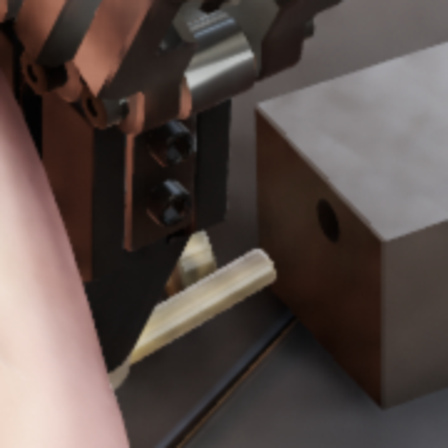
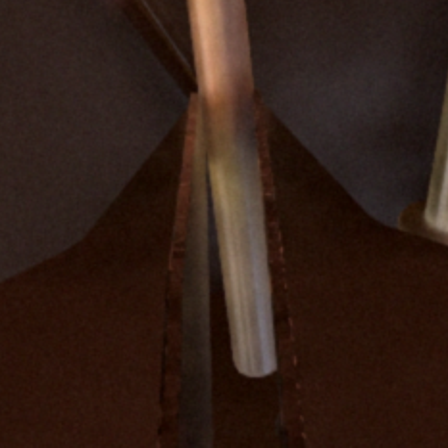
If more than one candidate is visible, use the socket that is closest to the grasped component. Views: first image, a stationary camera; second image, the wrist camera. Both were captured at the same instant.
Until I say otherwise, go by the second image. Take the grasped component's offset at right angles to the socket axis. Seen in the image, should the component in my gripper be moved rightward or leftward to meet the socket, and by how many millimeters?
Rightward, 5.4 mm
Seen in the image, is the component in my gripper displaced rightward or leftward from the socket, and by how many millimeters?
Leftward, 5.4 mm
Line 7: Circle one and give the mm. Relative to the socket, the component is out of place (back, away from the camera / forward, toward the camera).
Forward, toward the camera, 3.2 mm
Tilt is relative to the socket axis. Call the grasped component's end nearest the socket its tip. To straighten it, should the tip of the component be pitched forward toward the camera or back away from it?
The tip should be pitched back away from the camera.
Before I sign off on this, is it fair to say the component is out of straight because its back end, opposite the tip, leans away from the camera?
Yes
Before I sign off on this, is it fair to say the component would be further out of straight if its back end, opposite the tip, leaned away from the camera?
Yes
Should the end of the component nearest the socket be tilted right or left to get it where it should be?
left
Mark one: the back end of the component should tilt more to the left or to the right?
right
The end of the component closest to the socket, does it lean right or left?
It leans right.
